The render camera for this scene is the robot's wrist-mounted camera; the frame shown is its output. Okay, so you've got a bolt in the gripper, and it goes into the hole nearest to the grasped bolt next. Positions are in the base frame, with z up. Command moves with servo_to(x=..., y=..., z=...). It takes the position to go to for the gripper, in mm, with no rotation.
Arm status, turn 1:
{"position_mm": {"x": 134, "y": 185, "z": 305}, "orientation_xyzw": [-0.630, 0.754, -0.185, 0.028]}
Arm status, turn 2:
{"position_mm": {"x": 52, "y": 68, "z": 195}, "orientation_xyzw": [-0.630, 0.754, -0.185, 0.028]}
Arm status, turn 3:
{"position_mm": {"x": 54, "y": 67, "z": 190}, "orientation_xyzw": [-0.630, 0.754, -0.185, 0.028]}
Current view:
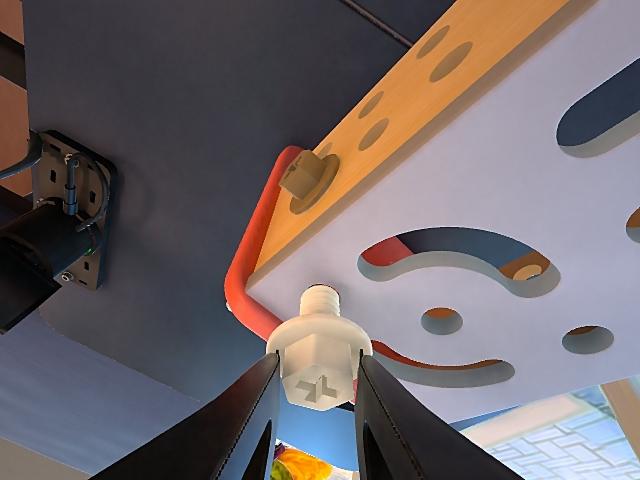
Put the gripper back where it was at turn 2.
servo_to(x=52, y=68, z=195)
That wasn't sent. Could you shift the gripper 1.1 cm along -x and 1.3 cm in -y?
servo_to(x=43, y=54, z=190)
